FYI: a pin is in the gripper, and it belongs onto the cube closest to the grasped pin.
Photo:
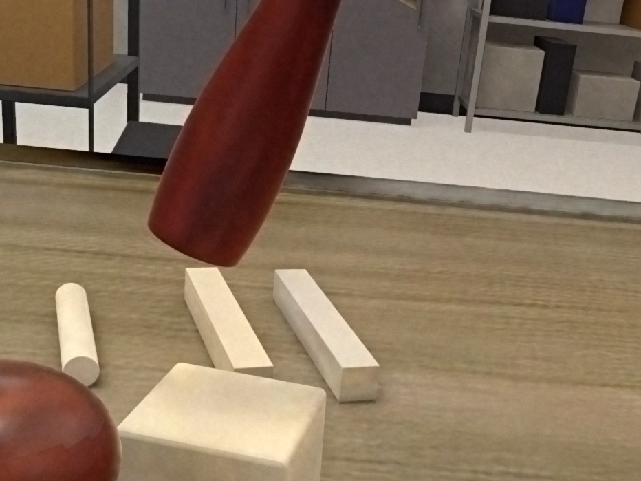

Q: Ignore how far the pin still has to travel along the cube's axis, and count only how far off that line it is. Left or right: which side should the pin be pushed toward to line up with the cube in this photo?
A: right

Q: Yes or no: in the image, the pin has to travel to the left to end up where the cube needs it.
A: No

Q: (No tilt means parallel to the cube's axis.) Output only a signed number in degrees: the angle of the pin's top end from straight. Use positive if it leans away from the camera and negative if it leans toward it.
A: 3

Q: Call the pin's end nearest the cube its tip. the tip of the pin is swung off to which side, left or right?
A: left

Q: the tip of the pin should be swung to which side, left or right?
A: right

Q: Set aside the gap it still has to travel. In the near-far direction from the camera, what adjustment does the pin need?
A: Move it nearer the camera.

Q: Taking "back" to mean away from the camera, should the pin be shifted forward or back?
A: forward
